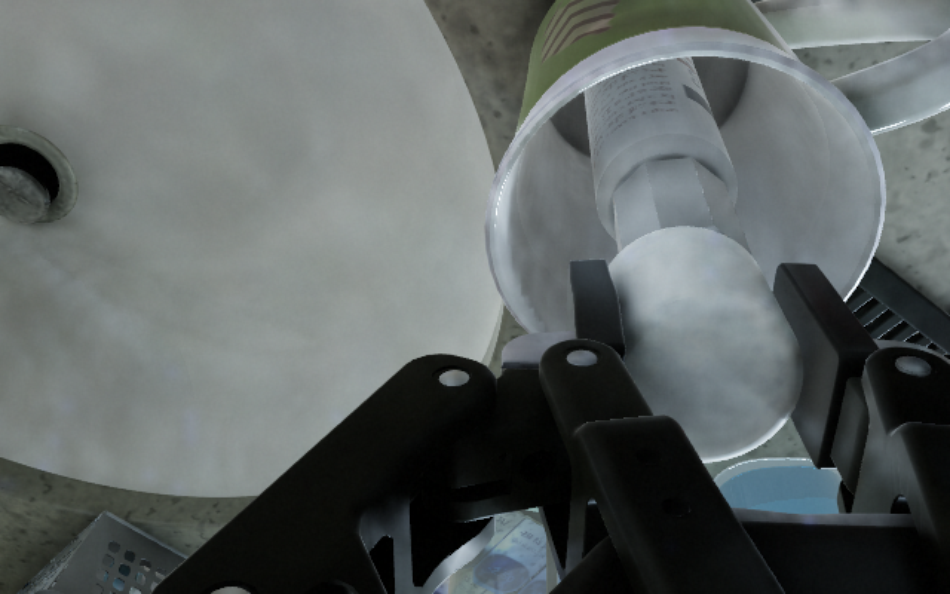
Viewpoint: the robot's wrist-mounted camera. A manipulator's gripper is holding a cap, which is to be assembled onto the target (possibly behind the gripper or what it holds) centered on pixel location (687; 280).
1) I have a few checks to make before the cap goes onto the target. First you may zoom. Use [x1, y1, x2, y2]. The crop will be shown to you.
[390, 90, 780, 480]
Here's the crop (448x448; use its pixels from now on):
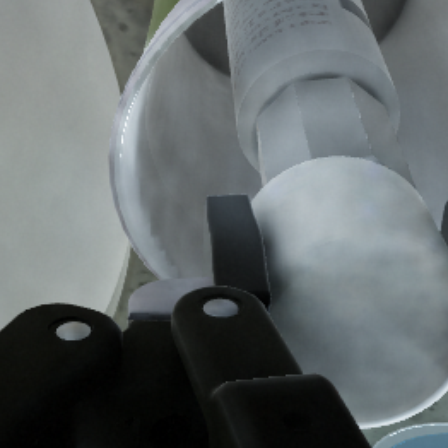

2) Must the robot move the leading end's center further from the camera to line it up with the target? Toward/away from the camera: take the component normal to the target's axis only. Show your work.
Leading end at (331, 244), target at (342, 218)
Gap along the axis ≈ 14.2 mm
Pushed straight on, it lands at (321, 199)
Its miss has a component of 23.3 px nearer to the camera
Scale that way ≈ 4.31 px/mm
Offset = 23.3 / 4.31 = 5.4 mm
Answer: Yes

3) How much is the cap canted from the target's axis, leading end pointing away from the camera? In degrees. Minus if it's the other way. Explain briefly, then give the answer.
Leading end at (331, 244)
30 mm back along its center line: (360, 325)
If it were straight, that would be at (358, 359)
The difference has a component of 30.2 px nearer to the camera
At about 4.9 px/mm, that's 30.2 / 4.9 = 6.2 mm
Its back end leans asin(6.2 / 30) = 12° that way, so its leading end points further from the camera
Answer: 12

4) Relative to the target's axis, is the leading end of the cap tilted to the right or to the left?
Left

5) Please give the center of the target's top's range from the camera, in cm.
20.0 cm

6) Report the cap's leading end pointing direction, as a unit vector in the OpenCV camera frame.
[0.07, -0.40, 0.91]
